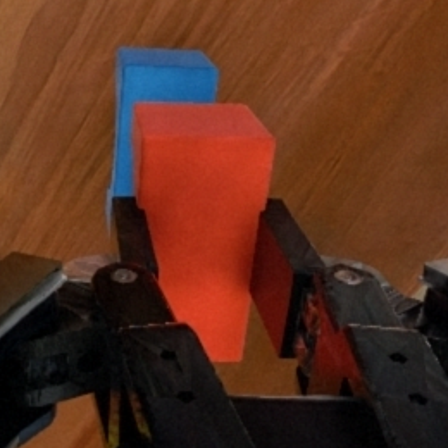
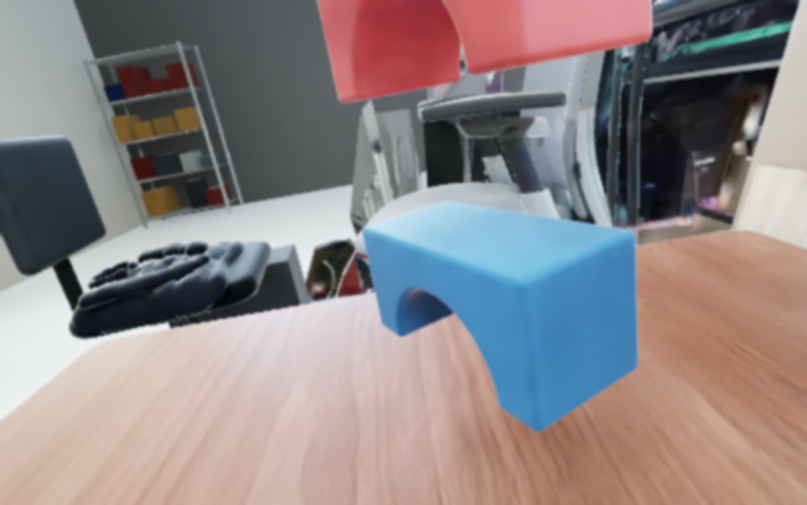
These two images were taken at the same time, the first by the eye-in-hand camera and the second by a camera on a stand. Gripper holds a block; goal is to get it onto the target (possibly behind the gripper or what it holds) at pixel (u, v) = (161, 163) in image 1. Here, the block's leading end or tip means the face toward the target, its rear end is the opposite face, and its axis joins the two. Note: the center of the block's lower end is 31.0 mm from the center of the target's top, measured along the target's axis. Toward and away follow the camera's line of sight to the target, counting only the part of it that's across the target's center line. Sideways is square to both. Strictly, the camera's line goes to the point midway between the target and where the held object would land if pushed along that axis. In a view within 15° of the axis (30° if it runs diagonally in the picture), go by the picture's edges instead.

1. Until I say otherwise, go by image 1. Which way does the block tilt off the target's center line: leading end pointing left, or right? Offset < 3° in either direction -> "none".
none

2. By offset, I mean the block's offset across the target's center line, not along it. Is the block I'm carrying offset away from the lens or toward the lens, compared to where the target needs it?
It's offset away from the lens.

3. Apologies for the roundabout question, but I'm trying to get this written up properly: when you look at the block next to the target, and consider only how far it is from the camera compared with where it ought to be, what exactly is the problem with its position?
It's too far from the camera
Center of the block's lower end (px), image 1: [179, 209]
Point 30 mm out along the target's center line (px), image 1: [175, 200]
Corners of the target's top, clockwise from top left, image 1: [122, 64], [220, 68], [196, 250], [109, 247]
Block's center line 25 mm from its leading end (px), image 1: [193, 250]
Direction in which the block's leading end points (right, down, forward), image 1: [0.01, -0.44, 0.90]
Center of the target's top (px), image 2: [472, 227]
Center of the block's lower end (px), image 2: [464, 79]
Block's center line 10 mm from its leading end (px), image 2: [457, 24]
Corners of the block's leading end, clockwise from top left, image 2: [338, 105], [521, 65], [655, 40], [436, 86]
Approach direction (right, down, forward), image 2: [0.18, 0.93, 0.31]
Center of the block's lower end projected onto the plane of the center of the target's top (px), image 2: [483, 227]
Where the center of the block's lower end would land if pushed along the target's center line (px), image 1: [165, 170]

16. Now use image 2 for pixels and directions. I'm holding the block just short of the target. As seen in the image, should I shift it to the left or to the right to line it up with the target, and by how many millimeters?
To the left, 2.3 mm

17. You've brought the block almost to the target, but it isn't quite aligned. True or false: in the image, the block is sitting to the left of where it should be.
False
